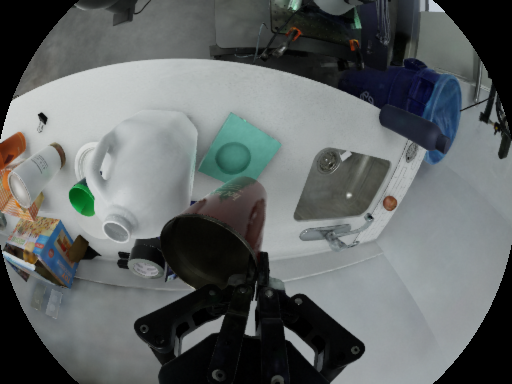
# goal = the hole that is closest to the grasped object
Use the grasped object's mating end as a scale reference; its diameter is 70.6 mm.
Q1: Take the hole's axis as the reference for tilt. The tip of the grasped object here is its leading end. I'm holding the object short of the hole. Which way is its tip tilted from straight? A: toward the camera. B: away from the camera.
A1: B
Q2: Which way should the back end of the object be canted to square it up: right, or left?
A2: It should be canted right.
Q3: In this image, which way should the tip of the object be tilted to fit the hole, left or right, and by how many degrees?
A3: Left, 19 degrees
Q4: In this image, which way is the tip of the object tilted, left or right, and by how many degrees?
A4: Right, 19 degrees
